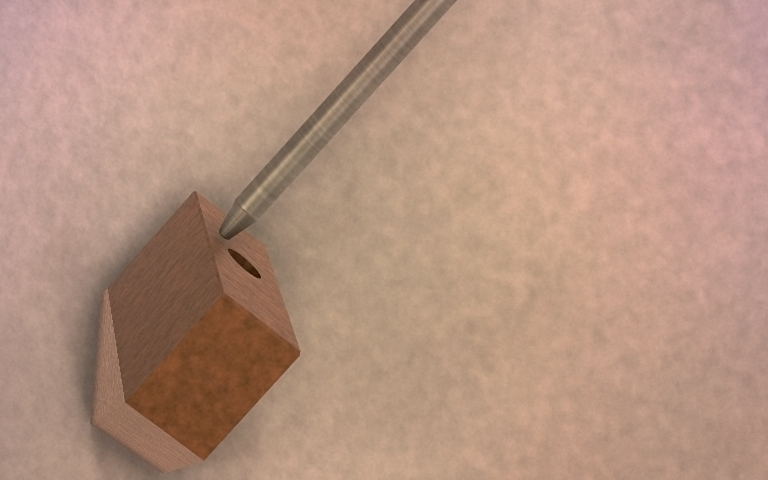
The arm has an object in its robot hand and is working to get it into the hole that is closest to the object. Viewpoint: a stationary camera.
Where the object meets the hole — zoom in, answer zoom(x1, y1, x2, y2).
zoom(170, 140, 350, 320)
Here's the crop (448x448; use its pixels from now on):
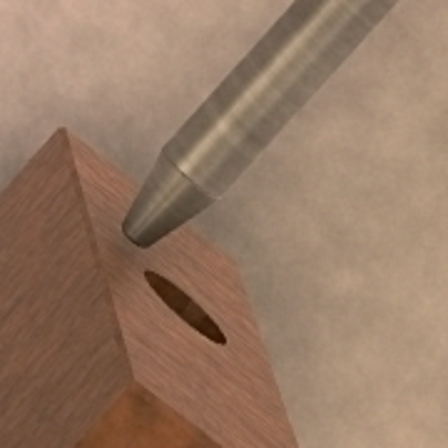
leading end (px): (132, 238)
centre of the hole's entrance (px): (185, 307)
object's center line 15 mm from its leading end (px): (259, 97)
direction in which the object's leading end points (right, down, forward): [-0.67, 0.73, 0.17]
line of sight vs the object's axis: 78°
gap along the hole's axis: 0.9 mm
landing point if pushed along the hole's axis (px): (124, 247)
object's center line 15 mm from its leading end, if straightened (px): (259, 96)
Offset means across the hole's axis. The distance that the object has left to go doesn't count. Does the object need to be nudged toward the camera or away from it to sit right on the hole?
Toward it
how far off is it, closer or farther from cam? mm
farther, 1.8 mm
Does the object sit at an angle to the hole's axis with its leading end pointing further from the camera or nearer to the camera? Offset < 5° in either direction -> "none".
none
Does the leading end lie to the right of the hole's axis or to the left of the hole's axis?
left
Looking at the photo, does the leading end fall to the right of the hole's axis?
no
